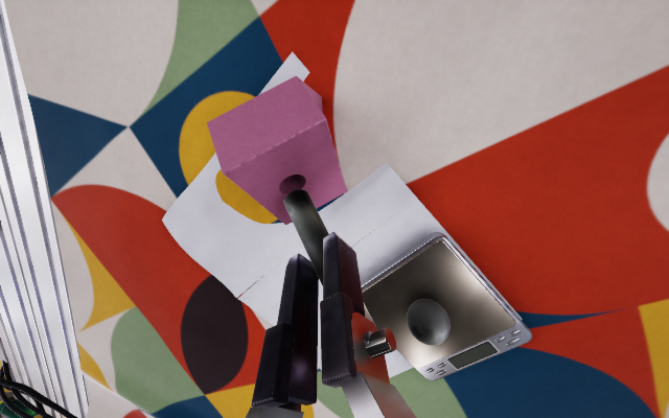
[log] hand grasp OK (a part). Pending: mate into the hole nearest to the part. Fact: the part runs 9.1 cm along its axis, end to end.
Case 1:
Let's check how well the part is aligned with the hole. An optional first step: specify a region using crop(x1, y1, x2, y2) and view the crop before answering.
crop(230, 150, 370, 290)
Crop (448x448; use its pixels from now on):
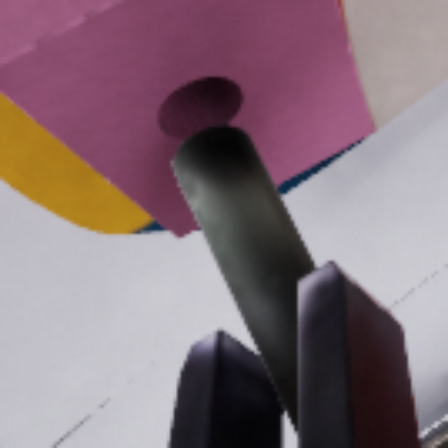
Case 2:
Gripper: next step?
Swing the part's tail end 12° towards the camera, pivoting on its leading end. Shift the part 2 mm right and 3 mm towards the camera. Then push it straight in.
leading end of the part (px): (202,134)
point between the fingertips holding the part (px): (294,330)
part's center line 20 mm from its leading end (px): (248,228)
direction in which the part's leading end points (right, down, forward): [-0.46, -0.86, 0.24]
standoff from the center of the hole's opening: 3 mm
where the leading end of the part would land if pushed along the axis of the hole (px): (196,121)
